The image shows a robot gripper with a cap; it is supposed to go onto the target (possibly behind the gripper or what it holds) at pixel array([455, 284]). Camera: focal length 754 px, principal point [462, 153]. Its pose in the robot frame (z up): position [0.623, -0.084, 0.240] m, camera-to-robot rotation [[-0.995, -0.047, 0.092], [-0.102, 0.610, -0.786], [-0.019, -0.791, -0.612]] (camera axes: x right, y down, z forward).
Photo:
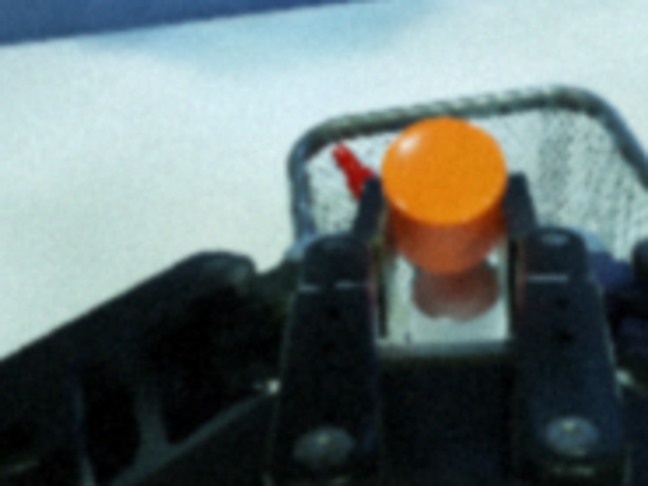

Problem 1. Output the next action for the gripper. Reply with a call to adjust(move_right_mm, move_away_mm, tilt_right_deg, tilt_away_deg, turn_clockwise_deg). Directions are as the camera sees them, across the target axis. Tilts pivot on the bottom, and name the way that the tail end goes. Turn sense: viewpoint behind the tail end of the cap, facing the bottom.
adjust(1.6, -7.2, 0, 21, 0)
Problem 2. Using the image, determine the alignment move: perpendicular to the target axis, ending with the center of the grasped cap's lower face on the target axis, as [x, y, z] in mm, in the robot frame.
[-2.6, 6.9, 0.0]
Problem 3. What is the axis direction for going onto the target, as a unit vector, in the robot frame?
[0.00, 0.00, -1.00]
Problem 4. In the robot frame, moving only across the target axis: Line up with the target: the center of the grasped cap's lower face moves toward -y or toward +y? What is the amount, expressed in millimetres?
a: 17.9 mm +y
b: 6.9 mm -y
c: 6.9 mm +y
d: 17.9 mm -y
c
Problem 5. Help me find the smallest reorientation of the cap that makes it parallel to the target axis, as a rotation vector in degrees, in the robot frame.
[21, 3, 0]
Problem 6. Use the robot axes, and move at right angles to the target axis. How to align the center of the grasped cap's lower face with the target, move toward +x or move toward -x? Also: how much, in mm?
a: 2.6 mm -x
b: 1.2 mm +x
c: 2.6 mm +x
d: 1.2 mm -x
a
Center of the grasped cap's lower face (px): [446, 221]
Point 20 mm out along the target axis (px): [453, 224]
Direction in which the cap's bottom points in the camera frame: [0.01, 0.52, 0.85]
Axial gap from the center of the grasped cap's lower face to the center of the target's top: 14.5 mm
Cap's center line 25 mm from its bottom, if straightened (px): [442, 137]
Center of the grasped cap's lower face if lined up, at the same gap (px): [454, 241]
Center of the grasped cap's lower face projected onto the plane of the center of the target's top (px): [448, 263]
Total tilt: 21°
